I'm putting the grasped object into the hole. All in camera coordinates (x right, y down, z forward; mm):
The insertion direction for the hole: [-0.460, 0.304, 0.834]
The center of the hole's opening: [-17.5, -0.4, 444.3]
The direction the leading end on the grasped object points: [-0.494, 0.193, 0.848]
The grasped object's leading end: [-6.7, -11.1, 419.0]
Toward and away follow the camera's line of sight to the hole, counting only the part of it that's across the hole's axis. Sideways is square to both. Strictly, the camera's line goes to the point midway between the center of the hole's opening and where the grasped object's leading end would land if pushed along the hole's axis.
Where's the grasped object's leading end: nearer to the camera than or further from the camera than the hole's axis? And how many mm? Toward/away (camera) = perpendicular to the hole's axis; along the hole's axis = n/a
nearer, 1.4 mm

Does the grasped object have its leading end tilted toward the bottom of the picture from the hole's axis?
no

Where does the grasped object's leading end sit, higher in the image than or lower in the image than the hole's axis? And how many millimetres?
higher, 3.1 mm
